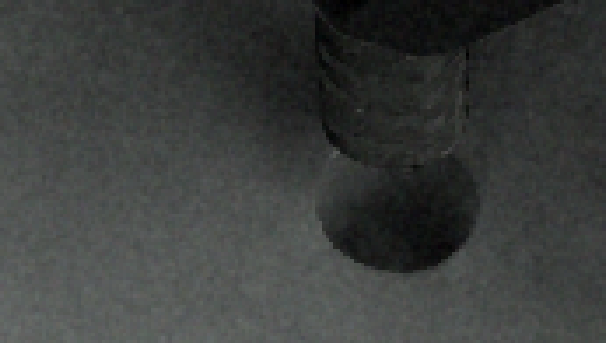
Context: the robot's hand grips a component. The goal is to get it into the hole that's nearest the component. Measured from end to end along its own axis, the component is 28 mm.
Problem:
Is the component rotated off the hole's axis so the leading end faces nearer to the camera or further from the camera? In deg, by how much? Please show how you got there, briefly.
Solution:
Leading end at (394, 114)
10 mm back along its center line: (391, 9)
If it were straight, that would be at (403, 13)
The difference has a component of 2.9 px further from the camera
At about 15.61 px/mm, that's 2.9 / 15.61 = 0.2 mm
Its top leans asin(0.2 / 10) = 1° that way, so its leading end points nearer to the camera
Final answer: Nearer, 1°
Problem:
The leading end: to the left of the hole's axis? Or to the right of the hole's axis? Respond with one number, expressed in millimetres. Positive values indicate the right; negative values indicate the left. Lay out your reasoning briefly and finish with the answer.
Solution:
Leading end at (394, 114), hole at (396, 200)
Gap along the axis ≈ 6.2 mm
Pushed straight in, it lands at (389, 174)
Its miss has a component of 8.6 px to the left
Scale that way ≈ 17.94 px/mm
Offset = 8.6 / 17.94 = 0.5 mm
Final answer: -0.5
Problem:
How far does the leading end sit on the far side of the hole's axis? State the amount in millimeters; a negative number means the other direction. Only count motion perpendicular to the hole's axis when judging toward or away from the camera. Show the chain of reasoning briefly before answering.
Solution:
Leading end at (394, 114), hole at (396, 200)
Gap along the axis ≈ 6.2 mm
Pushed straight in, it lands at (389, 174)
Its miss has a component of 26.0 px further from the camera
Scale that way ≈ 15.27 px/mm
Offset = 26.0 / 15.27 = 1.7 mm
Final answer: +1.7
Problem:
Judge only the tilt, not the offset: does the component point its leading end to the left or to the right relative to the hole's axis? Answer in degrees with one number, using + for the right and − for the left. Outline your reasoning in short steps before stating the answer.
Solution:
Leading end at (394, 114)
10 mm back along its center line: (391, 9)
If it were straight, that would be at (403, 13)
The difference has a component of 12.5 px to the left
At about 18.78 px/mm, that's 12.5 / 18.78 = 0.7 mm
Its top leans asin(0.7 / 10) = 4° that way, so its leading end points to the right
Final answer: +4
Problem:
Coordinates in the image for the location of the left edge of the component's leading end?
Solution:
(319, 110)
